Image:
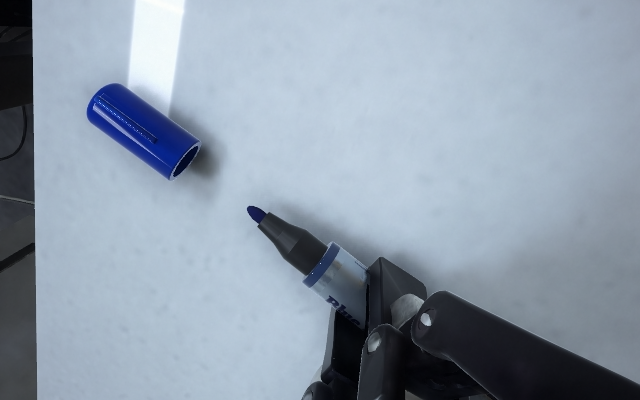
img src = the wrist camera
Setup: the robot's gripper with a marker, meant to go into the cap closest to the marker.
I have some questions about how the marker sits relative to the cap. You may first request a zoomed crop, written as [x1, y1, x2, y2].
[130, 70, 350, 290]
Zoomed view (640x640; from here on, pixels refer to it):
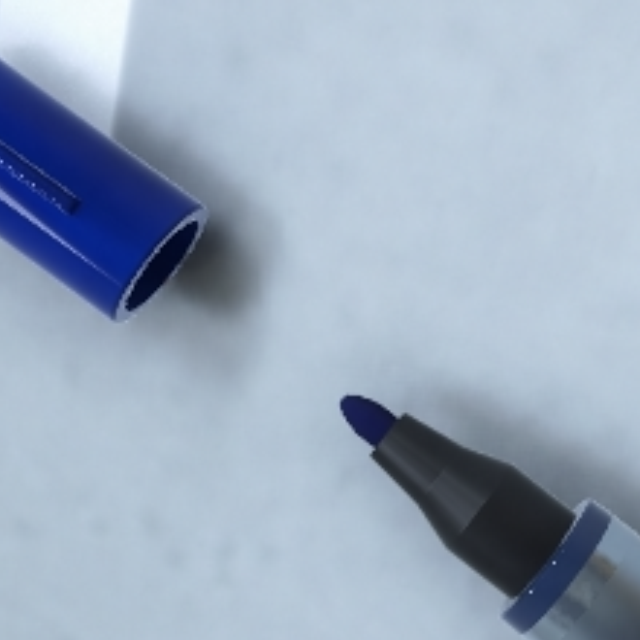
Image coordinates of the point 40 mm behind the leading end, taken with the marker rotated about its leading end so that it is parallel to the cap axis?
(606, 590)
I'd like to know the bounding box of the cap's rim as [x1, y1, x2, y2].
[125, 220, 197, 310]
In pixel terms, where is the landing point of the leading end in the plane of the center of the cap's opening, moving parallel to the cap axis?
(156, 262)
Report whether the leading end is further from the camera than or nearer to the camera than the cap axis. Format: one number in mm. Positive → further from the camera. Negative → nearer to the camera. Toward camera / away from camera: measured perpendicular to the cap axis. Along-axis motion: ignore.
-3.5
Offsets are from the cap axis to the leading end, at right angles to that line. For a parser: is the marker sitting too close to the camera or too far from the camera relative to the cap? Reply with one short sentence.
It is too close to the camera.
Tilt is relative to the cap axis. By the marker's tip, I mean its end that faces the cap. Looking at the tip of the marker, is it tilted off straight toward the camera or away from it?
Away
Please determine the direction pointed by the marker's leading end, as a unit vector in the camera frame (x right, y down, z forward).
[-0.78, -0.62, -0.03]
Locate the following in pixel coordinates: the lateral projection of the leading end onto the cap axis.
(343, 397)
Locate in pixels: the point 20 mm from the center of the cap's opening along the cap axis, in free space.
(297, 364)
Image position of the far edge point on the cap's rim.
(171, 272)
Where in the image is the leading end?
(341, 398)
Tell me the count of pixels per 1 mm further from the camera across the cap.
1.8
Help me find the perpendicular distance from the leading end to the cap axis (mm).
3.5 mm
